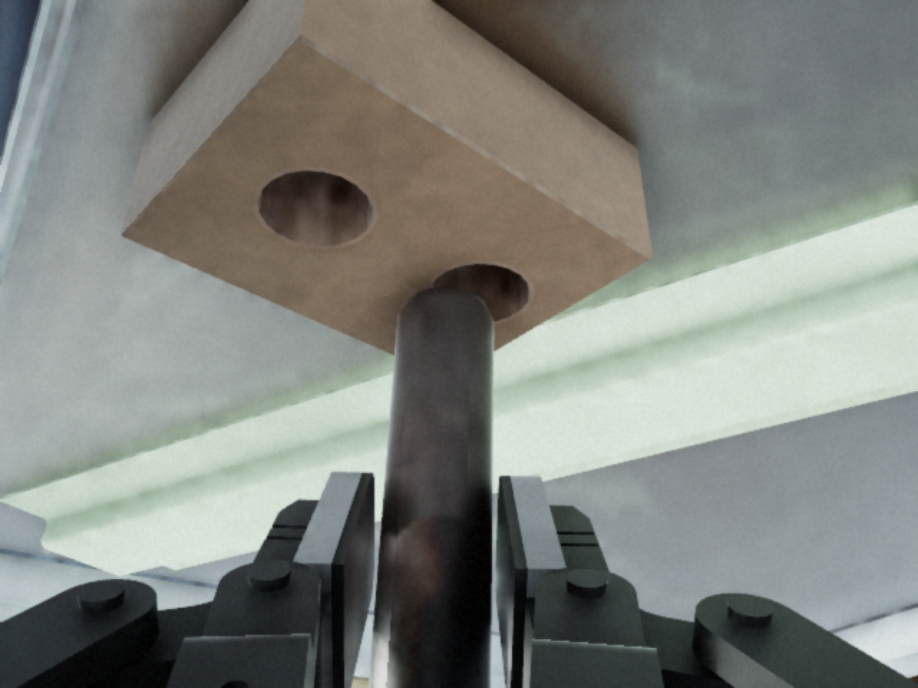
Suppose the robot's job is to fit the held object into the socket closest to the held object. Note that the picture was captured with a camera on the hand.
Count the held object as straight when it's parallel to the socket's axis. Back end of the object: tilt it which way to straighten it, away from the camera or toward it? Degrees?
Toward the camera, 5°
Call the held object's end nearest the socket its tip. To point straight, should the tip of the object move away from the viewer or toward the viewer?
away
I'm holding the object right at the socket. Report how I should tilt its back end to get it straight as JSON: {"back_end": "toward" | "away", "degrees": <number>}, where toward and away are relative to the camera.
{"back_end": "toward", "degrees": 5}
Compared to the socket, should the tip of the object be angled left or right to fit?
Left.
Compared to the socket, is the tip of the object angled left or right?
Right.
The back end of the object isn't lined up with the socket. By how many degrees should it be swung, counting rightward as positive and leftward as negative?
+2°
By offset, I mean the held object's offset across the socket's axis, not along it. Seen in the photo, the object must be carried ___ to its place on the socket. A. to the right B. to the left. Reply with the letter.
A
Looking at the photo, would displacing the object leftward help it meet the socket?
No
